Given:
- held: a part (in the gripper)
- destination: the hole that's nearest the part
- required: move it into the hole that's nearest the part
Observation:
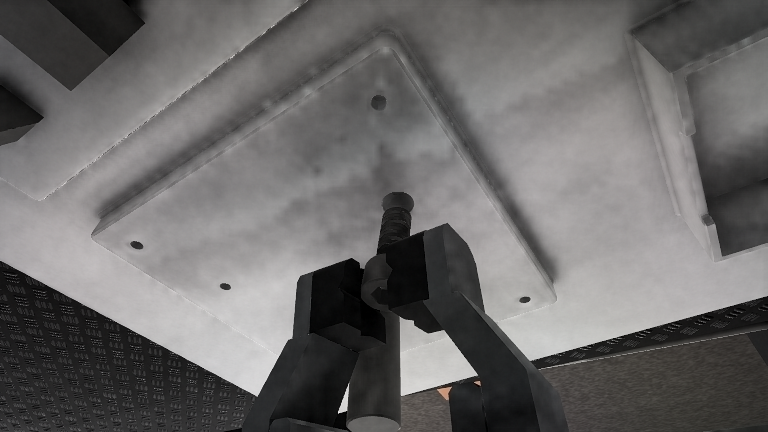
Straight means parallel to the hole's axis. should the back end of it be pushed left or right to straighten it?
right
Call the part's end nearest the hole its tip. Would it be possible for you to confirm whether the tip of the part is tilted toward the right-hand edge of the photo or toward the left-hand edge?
It is tilted toward the right-hand edge.
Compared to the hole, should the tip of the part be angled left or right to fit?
Left.
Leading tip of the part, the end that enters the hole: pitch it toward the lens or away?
Toward the lens
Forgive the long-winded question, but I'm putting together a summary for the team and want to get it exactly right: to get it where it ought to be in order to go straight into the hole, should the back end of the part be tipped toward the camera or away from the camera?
Away
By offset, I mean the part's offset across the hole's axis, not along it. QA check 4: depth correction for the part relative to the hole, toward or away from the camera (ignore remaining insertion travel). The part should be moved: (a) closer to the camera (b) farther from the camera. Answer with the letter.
a
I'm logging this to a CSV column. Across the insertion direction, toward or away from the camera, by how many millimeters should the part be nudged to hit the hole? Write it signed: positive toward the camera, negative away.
3.5
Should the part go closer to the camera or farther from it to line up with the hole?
Closer
